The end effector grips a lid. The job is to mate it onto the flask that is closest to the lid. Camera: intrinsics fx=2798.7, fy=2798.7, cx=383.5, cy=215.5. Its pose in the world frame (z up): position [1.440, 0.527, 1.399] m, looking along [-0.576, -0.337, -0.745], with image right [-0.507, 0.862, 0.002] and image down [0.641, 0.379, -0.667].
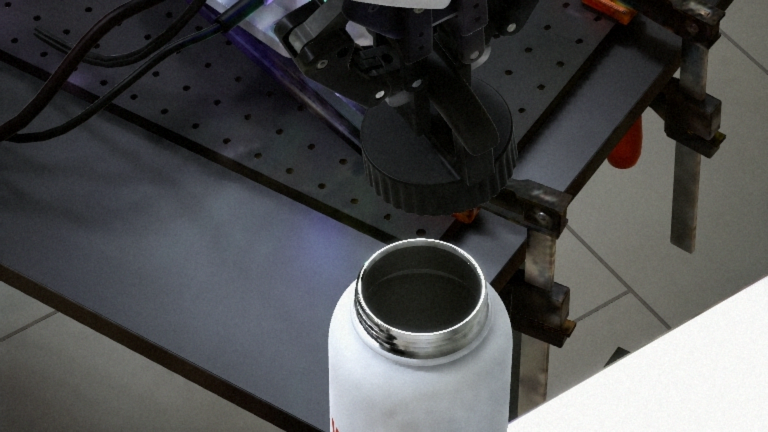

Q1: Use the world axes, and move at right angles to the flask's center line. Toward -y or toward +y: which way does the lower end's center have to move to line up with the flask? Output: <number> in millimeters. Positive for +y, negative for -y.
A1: -12.3
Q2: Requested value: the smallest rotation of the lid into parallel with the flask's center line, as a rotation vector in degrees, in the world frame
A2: [-3, -4, 0]
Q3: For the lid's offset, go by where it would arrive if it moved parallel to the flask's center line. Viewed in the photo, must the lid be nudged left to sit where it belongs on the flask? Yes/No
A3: Yes
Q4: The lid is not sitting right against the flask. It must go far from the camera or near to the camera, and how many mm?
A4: Far from the camera, by 11.8 mm.
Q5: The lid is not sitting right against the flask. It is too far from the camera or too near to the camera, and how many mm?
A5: Too near to the camera, by 11.8 mm.
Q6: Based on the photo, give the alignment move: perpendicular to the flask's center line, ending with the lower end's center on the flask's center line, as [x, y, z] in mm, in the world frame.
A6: [-6.7, -12.3, 0.0]
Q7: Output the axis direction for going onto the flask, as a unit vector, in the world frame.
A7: [0.00, 0.00, -1.00]
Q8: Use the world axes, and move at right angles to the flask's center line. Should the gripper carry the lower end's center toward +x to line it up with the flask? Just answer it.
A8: No
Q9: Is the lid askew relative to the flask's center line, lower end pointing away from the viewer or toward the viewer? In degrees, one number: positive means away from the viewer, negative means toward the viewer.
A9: 2
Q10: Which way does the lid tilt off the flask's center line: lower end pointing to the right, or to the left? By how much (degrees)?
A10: 5° right
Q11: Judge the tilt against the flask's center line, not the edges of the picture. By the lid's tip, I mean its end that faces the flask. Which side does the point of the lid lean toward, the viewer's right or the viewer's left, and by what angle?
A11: The viewer's right, 5°
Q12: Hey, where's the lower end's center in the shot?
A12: (440, 159)
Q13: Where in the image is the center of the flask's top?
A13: (421, 286)
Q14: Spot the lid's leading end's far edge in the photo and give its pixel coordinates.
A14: (441, 101)
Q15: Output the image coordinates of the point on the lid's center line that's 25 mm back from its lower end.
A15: (436, 122)
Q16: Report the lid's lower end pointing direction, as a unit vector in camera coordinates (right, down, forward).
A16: [0.09, 0.64, 0.77]
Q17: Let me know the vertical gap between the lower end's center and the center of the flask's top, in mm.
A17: 102.1
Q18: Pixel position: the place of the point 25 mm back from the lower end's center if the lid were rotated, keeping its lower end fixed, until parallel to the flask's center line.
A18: (441, 120)
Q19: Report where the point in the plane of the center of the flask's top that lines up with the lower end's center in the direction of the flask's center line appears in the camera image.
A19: (436, 305)
